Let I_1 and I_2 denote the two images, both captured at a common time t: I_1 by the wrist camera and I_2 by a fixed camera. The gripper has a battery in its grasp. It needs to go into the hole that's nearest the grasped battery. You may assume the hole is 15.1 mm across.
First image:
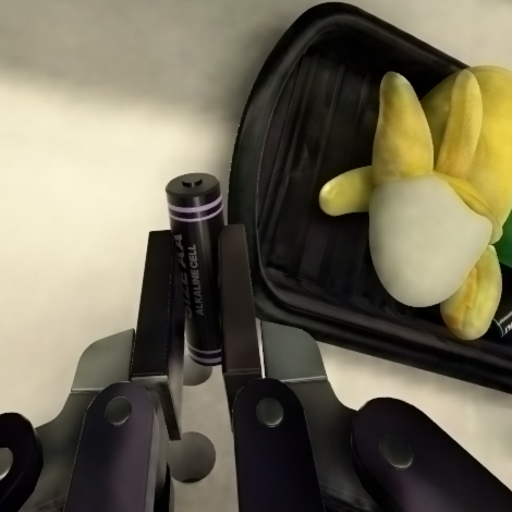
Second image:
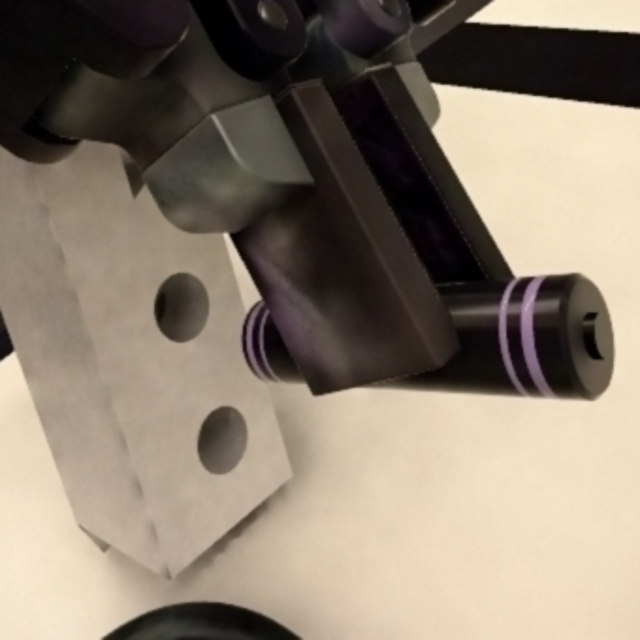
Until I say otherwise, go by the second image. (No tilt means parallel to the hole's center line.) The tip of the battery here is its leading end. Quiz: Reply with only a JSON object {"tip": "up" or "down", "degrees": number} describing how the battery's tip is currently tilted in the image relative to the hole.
{"tip": "down", "degrees": 5}

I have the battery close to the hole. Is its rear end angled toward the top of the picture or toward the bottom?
Top

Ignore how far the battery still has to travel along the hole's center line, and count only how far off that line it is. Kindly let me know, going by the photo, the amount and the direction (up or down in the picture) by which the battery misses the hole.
Down, 4.6 mm

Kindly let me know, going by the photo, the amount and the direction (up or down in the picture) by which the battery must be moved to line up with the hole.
Up, 4.6 mm

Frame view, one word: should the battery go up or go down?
up

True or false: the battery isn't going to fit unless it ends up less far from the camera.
False
